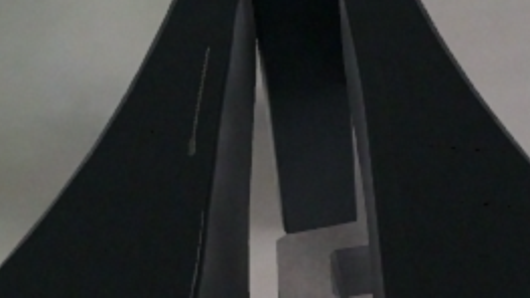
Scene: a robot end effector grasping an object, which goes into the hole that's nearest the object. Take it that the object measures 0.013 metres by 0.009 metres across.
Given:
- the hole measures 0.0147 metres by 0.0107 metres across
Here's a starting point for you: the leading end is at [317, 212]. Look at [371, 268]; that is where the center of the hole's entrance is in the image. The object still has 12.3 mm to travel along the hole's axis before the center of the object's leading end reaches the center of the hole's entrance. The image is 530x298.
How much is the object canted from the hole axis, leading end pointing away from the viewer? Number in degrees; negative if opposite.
1

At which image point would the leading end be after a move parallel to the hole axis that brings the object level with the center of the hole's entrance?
[329, 257]

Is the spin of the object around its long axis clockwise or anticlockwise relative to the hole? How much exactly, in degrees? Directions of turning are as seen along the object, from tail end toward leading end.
Anticlockwise, 8 degrees

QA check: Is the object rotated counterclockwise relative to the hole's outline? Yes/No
Yes

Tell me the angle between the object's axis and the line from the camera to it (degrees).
41 degrees

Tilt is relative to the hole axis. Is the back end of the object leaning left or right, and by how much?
Right, 6°

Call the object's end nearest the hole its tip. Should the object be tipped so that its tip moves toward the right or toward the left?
Its tip should move toward the right.

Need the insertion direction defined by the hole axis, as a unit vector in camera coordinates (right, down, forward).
[0.20, 0.80, 0.56]

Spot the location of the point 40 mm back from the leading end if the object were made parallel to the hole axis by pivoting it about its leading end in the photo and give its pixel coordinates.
[270, 32]

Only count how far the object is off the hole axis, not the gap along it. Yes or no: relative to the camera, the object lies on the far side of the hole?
Yes

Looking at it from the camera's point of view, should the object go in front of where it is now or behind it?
front

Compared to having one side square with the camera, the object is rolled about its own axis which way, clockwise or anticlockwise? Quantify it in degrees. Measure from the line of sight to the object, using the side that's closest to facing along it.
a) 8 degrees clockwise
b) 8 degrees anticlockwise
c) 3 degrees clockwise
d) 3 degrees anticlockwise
b

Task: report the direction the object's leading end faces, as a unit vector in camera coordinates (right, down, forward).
[0.09, 0.81, 0.58]
